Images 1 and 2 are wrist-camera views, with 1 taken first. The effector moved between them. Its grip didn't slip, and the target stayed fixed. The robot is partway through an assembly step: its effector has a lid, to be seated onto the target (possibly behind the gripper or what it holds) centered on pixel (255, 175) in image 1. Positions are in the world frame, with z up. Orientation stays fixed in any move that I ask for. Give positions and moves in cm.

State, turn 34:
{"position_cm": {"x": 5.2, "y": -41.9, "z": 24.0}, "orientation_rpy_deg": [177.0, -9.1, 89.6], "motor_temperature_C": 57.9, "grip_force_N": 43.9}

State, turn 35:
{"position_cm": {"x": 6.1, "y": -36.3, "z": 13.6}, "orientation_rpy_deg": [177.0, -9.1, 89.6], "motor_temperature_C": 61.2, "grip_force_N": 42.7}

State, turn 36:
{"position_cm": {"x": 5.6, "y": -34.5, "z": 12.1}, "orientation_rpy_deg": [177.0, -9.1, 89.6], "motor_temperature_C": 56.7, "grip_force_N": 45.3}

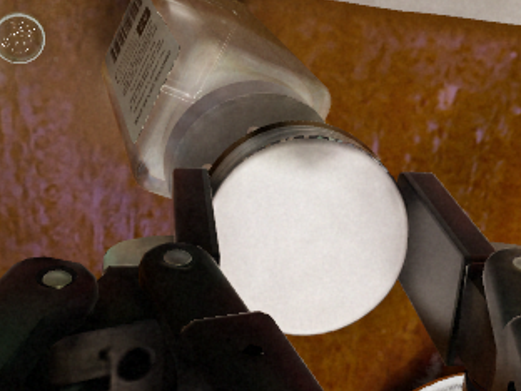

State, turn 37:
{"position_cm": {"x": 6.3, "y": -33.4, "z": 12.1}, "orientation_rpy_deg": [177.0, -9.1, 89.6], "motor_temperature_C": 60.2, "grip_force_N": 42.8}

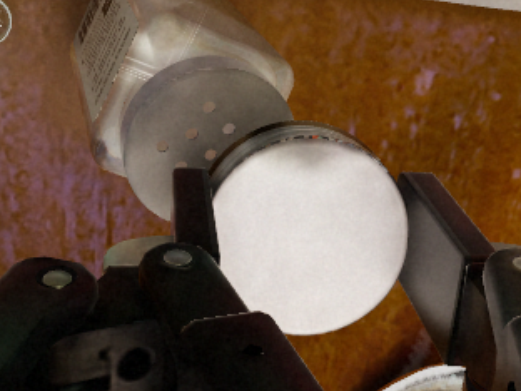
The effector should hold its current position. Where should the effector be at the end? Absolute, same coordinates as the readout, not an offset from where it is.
{"x": 6.3, "y": -33.4, "z": 12.1}
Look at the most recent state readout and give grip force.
42.8 N
